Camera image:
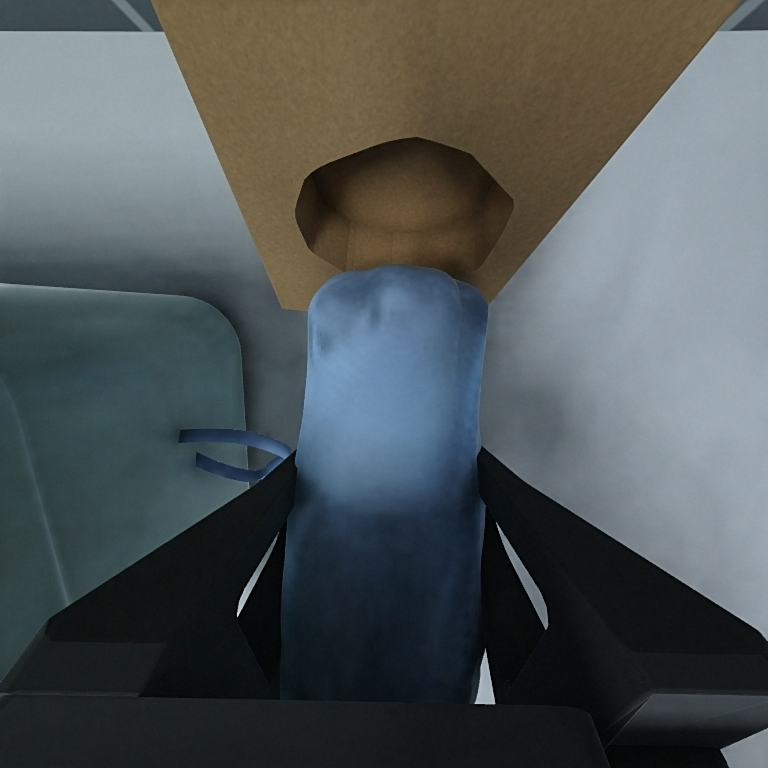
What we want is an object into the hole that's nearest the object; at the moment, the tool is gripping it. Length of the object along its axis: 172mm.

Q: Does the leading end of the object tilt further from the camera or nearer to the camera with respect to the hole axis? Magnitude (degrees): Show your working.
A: If it were straight, the object would be seen about 58° from end-on
It's seen about 68° from end-on
Its back end leans 68 - 58 = 10° further from the camera, so its leading end points nearer to the camera
=> Nearer, 10°
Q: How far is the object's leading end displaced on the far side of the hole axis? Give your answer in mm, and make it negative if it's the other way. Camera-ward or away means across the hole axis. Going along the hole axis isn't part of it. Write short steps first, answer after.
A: Leading end at (397, 286), hole at (401, 232)
Gap along the axis ≈ 6.1 mm
Pushed straight in, it lands at (398, 269)
Its miss has a component of 36.8 px further from the camera
Scale that way ≈ 2.15 px/mm
Offset = 36.8 / 2.15 = 17.1 mm
=> 17.1
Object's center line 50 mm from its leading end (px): (391, 442)
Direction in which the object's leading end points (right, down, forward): [0.04, -1.00, 0.08]
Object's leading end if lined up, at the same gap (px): (400, 251)
